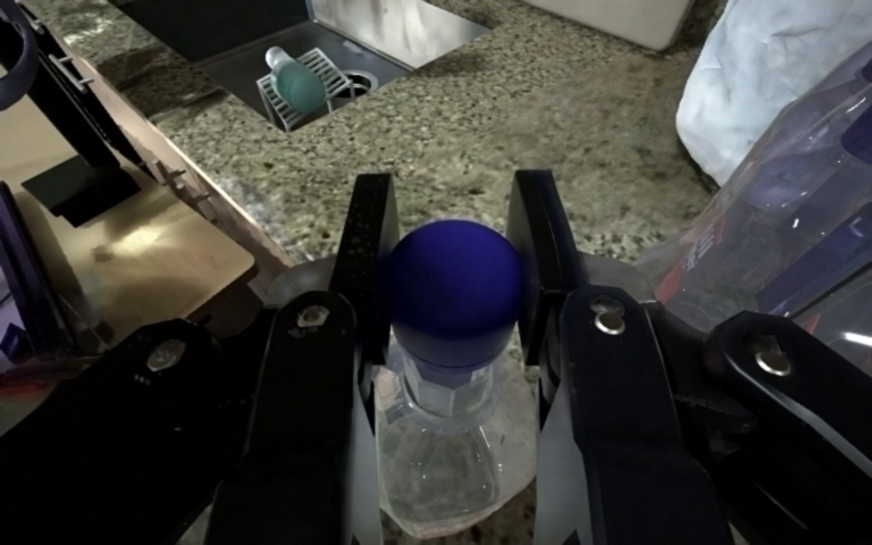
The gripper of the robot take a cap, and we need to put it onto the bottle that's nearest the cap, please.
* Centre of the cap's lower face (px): [452, 316]
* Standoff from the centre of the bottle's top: 10 mm
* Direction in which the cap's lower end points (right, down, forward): [0.01, 0.58, 0.81]

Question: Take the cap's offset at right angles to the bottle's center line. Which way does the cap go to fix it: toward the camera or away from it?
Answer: Toward the camera, 4 mm.

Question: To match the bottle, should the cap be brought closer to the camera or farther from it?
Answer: Closer
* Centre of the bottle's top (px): [449, 349]
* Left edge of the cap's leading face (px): [392, 311]
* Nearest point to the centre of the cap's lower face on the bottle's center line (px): [451, 330]
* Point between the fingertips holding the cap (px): [452, 210]
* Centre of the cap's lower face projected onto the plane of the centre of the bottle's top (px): [450, 336]
